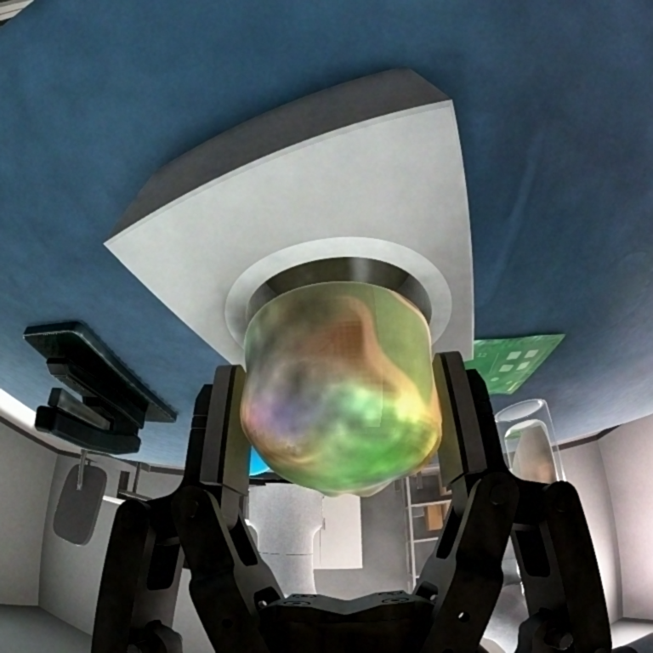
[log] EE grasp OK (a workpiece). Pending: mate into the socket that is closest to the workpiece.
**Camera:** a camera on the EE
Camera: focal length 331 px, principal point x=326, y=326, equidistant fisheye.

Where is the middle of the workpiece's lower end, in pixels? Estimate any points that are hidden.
x=336, y=340

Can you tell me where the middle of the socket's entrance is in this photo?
x=338, y=325

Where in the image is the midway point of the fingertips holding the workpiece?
x=339, y=379

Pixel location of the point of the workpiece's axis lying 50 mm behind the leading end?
x=342, y=489

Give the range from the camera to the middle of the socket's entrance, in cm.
11.1 cm

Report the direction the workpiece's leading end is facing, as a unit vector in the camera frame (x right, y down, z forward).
[-0.02, -0.79, 0.61]

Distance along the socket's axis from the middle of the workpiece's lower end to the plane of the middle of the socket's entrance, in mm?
2.6 mm

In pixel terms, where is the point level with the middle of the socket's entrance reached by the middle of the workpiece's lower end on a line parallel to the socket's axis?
x=336, y=333

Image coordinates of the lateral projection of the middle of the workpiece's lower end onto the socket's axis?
x=339, y=332

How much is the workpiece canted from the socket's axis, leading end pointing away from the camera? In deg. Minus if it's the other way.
1

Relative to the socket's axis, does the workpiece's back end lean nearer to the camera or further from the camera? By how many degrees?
nearer, 1 deg

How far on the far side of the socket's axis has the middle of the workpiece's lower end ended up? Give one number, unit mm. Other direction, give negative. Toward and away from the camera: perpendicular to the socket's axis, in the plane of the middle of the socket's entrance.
4.5

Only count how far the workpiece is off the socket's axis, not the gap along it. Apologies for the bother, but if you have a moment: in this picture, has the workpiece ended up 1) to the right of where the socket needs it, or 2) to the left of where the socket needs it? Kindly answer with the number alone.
2

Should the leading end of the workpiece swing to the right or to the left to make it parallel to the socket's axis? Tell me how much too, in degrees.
0 deg
